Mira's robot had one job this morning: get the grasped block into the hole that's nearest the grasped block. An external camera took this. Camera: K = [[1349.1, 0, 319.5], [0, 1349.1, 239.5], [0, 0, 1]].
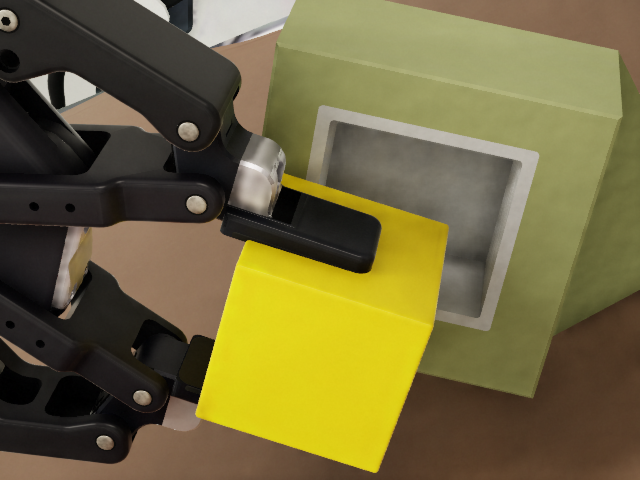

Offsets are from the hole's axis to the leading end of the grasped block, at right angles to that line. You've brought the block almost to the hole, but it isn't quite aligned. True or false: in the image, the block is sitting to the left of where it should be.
True

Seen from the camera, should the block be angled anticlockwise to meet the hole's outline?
Yes

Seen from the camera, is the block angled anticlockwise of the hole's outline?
No

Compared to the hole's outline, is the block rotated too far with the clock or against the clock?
with

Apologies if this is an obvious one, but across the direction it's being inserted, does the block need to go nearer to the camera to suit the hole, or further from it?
nearer

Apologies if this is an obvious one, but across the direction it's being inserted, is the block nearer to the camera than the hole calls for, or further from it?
further
